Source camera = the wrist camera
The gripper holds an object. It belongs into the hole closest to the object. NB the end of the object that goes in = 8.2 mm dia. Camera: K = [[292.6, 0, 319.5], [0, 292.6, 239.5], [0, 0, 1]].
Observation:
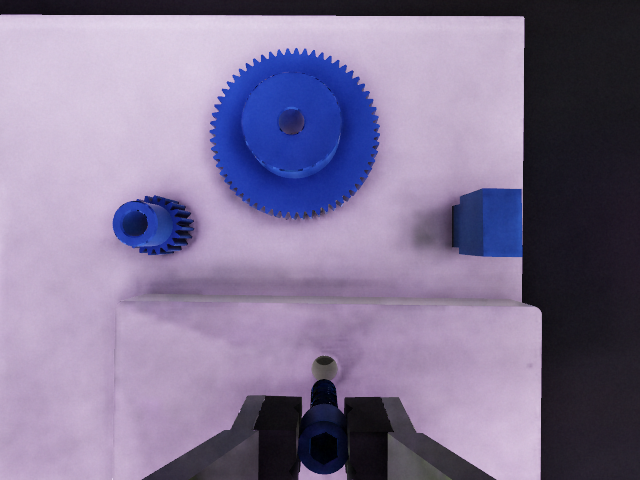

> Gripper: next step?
Shift the object 4.4 mm towards the camera. Then push it straight in.
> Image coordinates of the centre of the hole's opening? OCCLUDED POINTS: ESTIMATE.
(324, 368)
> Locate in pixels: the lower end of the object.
(323, 390)
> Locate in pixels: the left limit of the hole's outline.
(311, 368)
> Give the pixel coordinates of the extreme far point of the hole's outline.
(324, 381)
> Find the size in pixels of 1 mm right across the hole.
2.9
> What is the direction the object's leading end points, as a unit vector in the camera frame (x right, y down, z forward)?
[0.02, 0.02, 1.00]
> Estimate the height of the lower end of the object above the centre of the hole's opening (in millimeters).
6.5 mm
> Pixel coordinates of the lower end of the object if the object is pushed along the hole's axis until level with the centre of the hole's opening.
(323, 381)
